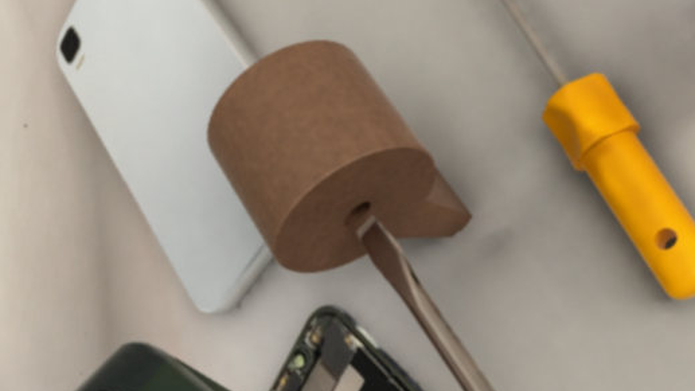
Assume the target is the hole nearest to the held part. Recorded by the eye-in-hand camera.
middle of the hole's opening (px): x=357, y=213
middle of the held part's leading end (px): x=365, y=223
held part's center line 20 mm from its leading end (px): x=408, y=287
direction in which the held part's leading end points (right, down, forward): [-0.47, -0.72, 0.50]

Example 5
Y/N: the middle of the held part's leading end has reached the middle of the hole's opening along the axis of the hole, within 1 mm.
no
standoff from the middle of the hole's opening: 3.7 mm
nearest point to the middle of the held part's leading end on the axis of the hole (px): x=365, y=225
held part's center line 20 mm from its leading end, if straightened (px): x=410, y=290
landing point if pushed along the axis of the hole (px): x=357, y=212

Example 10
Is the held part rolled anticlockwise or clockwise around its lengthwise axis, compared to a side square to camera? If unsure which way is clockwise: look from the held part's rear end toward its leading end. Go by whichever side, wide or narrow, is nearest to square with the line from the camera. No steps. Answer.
anticlockwise

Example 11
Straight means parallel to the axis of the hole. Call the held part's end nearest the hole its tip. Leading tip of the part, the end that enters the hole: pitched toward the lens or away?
Away

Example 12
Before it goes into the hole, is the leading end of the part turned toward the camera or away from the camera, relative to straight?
away

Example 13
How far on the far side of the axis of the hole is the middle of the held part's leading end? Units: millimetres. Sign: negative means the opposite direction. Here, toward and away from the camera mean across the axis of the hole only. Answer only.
-0.6
